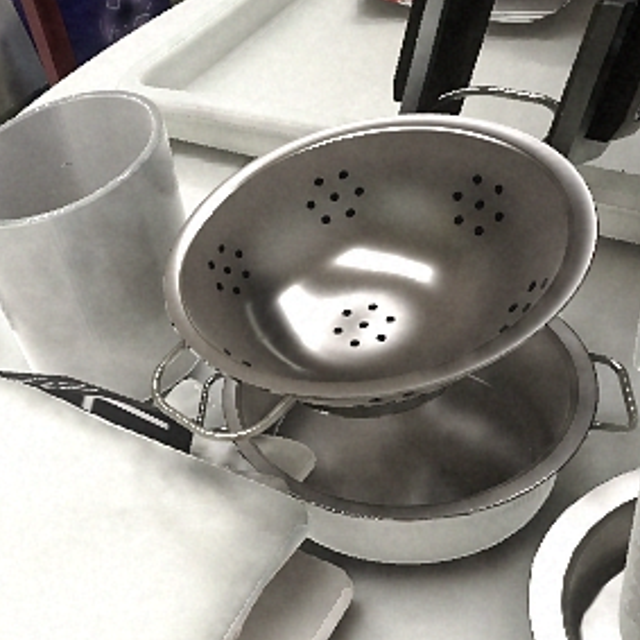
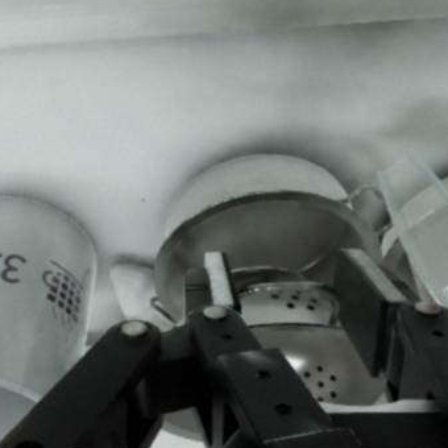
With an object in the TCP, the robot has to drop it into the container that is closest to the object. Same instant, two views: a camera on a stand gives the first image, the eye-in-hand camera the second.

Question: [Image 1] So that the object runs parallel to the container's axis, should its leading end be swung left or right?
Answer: Left

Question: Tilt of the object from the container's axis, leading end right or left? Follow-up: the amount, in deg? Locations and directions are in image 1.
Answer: Right, 2.7 degrees

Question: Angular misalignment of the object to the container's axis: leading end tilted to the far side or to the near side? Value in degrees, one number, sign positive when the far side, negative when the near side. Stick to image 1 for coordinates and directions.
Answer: 5.0

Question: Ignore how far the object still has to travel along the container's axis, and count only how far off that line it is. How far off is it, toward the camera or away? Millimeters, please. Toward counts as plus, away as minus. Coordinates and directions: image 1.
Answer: -3 mm

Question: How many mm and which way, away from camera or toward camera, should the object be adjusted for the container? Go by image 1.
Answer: 3 mm toward the camera.
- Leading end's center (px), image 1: [365, 340]
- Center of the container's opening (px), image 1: [390, 380]
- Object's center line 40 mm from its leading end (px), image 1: [352, 242]
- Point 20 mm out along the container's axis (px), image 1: [389, 333]
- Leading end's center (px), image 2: [252, 307]
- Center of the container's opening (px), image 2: [265, 279]
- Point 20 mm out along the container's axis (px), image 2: [271, 315]
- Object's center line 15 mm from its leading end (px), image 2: [256, 337]
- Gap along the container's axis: 15 mm
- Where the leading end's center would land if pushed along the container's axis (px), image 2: [249, 281]
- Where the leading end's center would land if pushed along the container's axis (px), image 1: [367, 373]

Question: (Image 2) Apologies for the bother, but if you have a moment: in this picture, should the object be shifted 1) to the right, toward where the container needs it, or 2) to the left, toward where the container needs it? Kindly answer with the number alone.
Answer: 1

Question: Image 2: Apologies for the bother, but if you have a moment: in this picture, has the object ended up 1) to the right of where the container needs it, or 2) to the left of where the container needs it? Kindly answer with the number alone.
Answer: 2
